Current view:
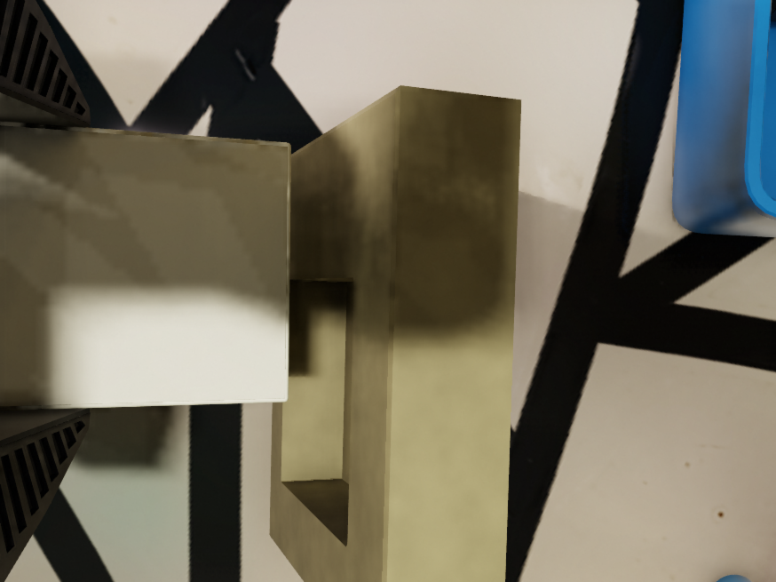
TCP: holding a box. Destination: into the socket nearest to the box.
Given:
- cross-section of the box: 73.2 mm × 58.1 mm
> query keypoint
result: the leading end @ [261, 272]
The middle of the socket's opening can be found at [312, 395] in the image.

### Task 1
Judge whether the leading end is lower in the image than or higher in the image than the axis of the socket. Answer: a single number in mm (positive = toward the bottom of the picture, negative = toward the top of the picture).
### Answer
-32
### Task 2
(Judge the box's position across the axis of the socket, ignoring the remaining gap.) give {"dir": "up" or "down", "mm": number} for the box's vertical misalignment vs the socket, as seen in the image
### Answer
{"dir": "up", "mm": 32}
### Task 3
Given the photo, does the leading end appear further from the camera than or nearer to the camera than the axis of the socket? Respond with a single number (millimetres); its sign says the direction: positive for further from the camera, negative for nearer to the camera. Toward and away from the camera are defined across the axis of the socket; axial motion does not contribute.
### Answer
3
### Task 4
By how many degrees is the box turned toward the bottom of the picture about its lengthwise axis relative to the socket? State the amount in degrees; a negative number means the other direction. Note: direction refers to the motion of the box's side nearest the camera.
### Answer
1
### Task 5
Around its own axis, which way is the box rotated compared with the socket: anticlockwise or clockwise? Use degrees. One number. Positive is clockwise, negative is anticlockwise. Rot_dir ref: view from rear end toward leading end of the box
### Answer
1
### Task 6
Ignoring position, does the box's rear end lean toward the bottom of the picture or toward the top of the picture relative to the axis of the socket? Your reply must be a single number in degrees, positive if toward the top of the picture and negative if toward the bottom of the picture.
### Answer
-1
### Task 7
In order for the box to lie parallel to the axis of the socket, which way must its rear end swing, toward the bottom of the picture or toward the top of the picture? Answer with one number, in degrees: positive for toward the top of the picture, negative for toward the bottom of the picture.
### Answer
1
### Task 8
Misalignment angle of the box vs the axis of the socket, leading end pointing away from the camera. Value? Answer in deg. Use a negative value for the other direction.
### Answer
0
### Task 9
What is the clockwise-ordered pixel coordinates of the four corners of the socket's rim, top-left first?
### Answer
[285, 279], [354, 277], [347, 548], [281, 481]
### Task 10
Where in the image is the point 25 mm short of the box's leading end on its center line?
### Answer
[160, 270]
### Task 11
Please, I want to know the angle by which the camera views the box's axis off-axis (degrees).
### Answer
80
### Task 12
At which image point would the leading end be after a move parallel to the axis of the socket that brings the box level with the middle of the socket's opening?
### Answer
[310, 274]
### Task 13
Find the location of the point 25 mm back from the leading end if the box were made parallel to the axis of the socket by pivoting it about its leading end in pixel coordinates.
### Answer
[160, 268]
